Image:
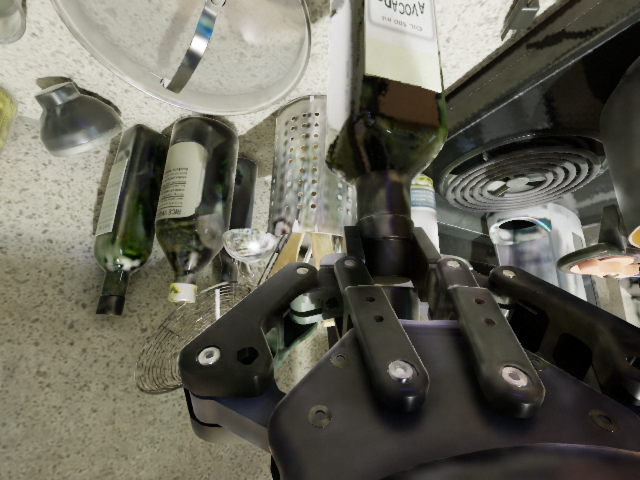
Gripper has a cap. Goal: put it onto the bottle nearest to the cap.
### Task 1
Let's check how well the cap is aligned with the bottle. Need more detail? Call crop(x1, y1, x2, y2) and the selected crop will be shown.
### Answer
crop(330, 240, 430, 340)
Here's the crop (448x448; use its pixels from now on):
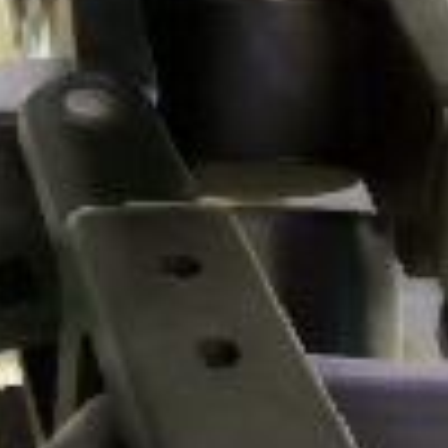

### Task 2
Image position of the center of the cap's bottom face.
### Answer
(249, 217)

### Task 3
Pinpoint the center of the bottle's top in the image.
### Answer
(249, 182)

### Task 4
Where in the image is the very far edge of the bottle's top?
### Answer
(250, 201)

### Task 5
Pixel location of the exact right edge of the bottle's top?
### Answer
(366, 181)

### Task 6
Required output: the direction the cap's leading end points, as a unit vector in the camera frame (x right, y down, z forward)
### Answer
[0.02, -0.97, 0.23]

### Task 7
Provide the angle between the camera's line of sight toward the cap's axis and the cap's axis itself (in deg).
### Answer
85.2

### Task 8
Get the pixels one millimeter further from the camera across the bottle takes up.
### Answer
1.7

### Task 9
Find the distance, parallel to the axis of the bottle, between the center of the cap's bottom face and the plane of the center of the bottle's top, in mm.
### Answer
5 mm

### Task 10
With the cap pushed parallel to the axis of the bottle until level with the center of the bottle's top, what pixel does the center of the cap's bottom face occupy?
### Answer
(247, 174)

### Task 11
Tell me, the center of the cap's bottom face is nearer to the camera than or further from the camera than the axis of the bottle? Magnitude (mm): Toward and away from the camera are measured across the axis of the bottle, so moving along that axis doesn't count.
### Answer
Unclear from this view: probably between 13 mm nearer and 2 mm nearer. A closer look or another angle would help.

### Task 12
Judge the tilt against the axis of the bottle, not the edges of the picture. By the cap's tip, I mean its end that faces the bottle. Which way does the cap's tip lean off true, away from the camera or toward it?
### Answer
Toward

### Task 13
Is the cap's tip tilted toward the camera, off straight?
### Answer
Yes.
